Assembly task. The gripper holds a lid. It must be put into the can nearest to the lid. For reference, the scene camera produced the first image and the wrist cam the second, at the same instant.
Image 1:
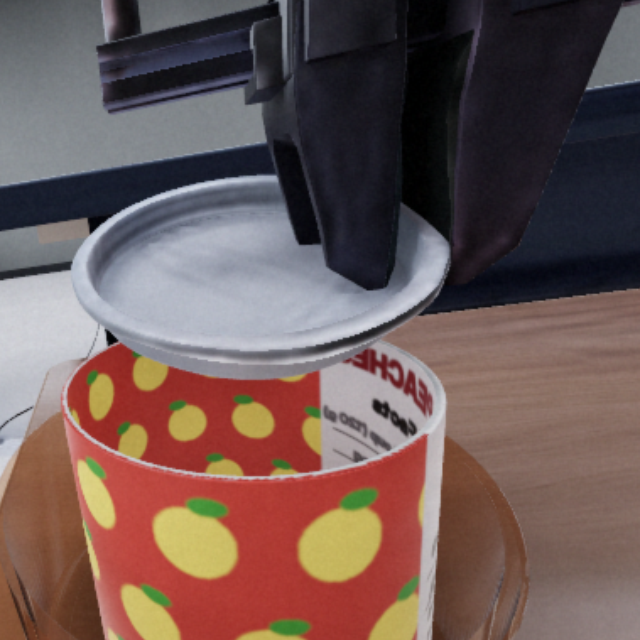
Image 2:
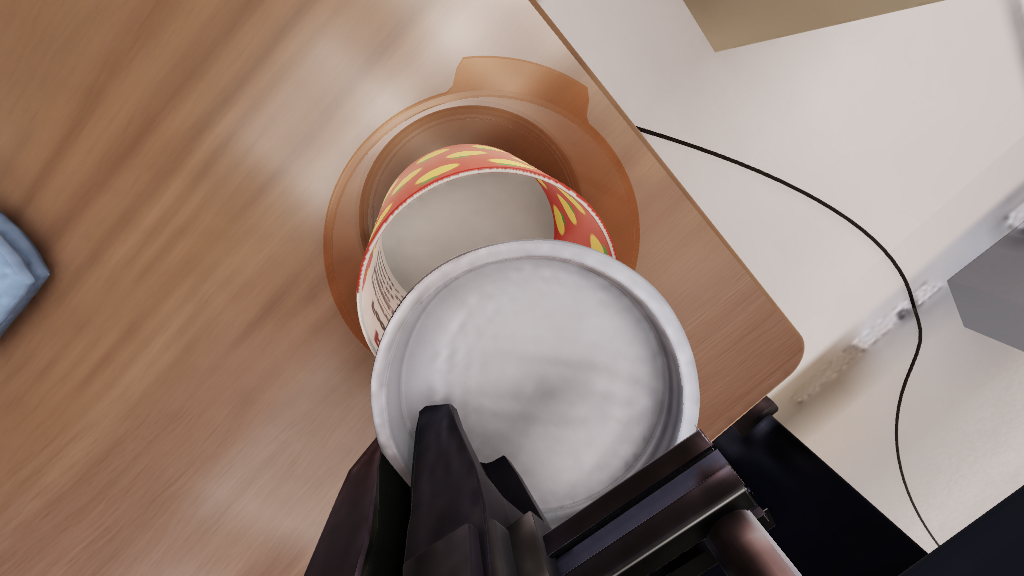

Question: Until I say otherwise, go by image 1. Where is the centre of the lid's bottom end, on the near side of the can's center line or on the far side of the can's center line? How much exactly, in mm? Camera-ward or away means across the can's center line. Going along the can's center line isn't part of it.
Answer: far side, 16 mm
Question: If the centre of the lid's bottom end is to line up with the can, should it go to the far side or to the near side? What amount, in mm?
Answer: near side, 16 mm
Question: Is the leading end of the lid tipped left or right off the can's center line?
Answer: left
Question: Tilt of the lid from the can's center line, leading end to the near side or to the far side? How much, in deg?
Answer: far side, 19°
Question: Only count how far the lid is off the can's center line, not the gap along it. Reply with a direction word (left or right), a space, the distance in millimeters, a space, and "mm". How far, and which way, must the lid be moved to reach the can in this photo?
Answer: left 3 mm
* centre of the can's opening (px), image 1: x=226, y=370
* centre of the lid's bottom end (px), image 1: x=235, y=278
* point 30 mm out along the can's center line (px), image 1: x=213, y=204
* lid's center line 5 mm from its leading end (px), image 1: x=234, y=257
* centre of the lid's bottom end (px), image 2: x=531, y=386
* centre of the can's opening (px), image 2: x=495, y=302
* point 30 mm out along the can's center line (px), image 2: x=523, y=375
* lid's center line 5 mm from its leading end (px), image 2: x=532, y=394
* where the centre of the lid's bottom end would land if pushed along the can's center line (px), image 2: x=518, y=354
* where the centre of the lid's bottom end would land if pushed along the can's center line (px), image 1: x=239, y=340
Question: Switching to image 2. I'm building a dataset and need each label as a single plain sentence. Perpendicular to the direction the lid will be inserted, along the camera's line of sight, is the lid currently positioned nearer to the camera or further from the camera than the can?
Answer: It is positioned further from the camera.
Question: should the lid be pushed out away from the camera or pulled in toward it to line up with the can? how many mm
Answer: pulled in toward the camera, 16 mm
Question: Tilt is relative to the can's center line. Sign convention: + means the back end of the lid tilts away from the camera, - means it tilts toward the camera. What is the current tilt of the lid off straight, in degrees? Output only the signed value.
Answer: -19
